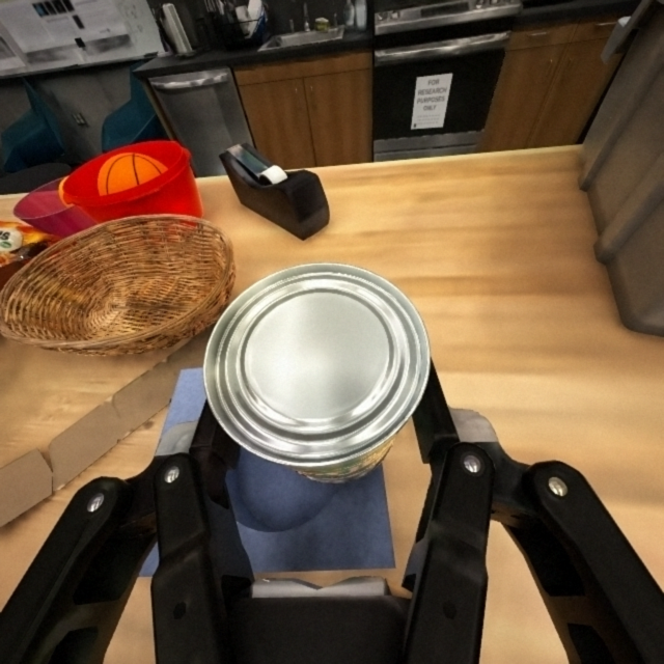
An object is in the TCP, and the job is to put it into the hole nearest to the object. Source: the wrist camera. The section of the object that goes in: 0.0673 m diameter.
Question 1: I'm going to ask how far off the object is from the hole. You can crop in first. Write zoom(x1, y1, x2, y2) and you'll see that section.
zoom(140, 250, 530, 640)
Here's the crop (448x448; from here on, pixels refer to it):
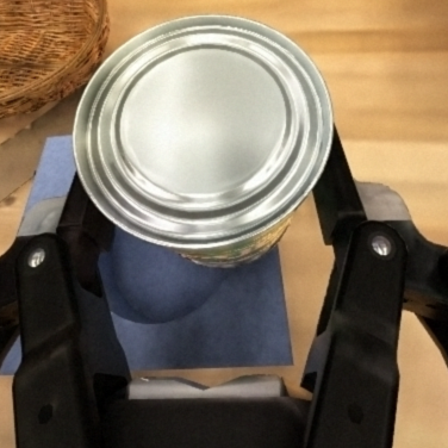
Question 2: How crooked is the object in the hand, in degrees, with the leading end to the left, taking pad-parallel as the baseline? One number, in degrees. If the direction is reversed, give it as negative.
-1
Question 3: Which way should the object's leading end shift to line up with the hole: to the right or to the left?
Left
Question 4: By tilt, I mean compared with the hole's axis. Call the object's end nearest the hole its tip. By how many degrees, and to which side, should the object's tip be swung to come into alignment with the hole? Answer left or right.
2 degrees, right
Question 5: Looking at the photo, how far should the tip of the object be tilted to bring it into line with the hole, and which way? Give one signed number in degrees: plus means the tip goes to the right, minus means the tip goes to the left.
2°
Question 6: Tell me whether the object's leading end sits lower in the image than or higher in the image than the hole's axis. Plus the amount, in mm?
15.7 mm higher
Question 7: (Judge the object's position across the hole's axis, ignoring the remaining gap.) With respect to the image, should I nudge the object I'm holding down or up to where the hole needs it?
down
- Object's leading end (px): (222, 186)
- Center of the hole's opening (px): (160, 226)
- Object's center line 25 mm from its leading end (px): (217, 168)
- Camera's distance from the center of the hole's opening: 15.9 cm
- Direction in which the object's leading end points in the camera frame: [0.08, 0.52, 0.85]
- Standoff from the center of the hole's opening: 5.6 mm
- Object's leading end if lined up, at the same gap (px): (157, 223)
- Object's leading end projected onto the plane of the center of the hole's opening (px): (223, 189)
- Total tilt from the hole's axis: 4°
